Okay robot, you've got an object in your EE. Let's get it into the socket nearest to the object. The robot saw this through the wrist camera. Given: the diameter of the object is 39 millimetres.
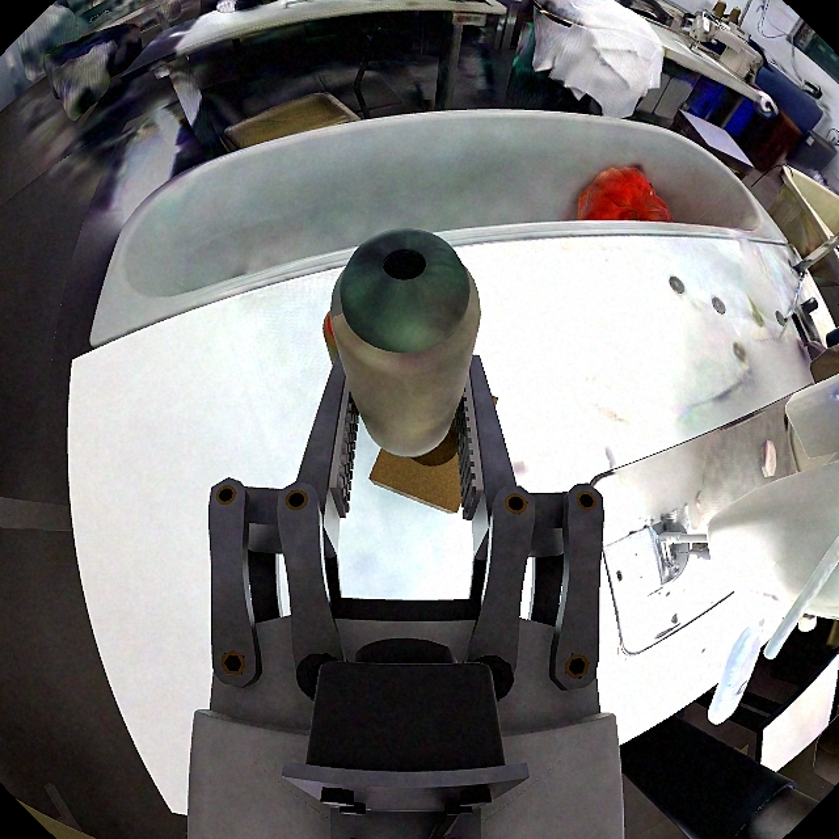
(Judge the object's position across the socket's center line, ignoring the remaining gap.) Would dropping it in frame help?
No
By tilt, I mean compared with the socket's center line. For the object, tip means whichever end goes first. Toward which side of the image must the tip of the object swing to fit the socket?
Left
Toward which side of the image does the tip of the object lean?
Right
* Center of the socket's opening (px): (431, 436)
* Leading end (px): (408, 417)
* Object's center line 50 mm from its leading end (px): (407, 380)
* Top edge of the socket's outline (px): (431, 407)
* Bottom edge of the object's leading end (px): (407, 457)
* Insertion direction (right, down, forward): [-0.05, 0.25, 0.97]
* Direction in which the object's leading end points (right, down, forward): [-0.02, 0.24, 0.97]
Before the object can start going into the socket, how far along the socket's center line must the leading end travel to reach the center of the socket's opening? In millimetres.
Hard to tell when looking along the axis: probably 59 to 86 mm. A look from the side would settle it.
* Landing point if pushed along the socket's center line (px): (405, 448)
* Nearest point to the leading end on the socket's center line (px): (445, 400)
